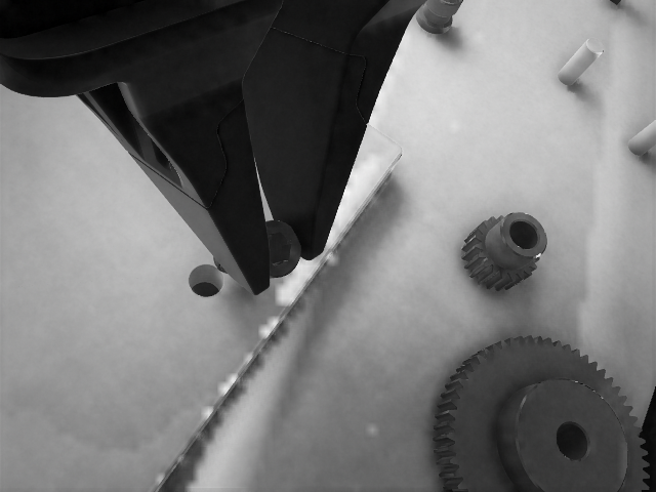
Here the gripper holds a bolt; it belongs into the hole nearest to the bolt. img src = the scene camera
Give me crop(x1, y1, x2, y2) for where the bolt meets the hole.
crop(150, 160, 320, 330)
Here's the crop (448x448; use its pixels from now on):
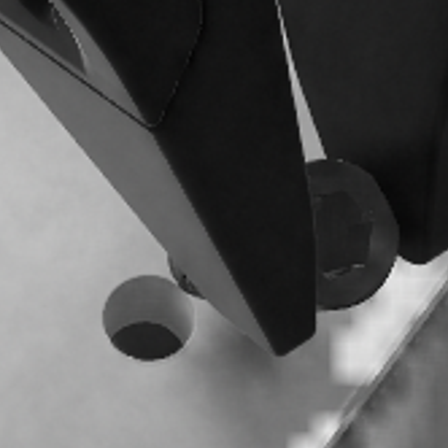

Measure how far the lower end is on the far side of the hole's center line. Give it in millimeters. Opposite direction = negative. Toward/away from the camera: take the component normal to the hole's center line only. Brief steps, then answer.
Lower end at (206, 259), hole at (149, 317)
Gap along the axis ≈ 6.3 mm
Pushed straight in, it lands at (202, 281)
Its miss has a component of 43.1 px farther from the camera
Scale that way ≈ 9.14 px/mm
Offset = 43.1 / 9.14 = 4.7 mm
=> 4.7

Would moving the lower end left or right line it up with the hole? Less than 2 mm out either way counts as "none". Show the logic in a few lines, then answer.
Lower end at (206, 259), hole at (149, 317)
Gap along the axis ≈ 6.3 mm
Pushed straight in, it lands at (202, 281)
Its miss has a component of 46.6 px right
Scale that way ≈ 9.9 px/mm
Offset = 46.6 / 9.9 = 4.7 mm
=> Left

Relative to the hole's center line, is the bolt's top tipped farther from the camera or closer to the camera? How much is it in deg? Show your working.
Lower end at (206, 259)
20 mm back along its center line: (293, 241)
If it were straight, that would be at (223, 174)
The difference has a component of 47.0 px closer to the camera
At about 10.3 px/mm, that's 47.0 / 10.3 = 4.6 mm
Its top leans asin(4.6 / 20) = 13° that way, so its lower end points farther from the camera
=> Closer, 13°
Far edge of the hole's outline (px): (156, 276)
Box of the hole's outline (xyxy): [104, 276, 194, 359]
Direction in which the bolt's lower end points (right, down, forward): [-0.53, 0.10, 0.84]
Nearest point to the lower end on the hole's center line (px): (152, 295)
